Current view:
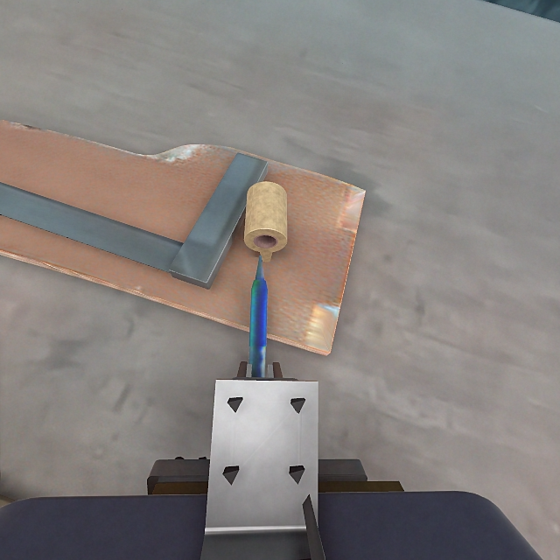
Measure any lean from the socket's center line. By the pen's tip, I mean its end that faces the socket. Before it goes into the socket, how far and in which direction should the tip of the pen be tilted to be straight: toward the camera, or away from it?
12° away from the camera
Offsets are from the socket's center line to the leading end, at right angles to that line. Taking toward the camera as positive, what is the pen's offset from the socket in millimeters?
-3 mm
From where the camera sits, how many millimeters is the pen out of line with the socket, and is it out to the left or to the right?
3 mm, to the left
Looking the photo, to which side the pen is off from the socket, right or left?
Left
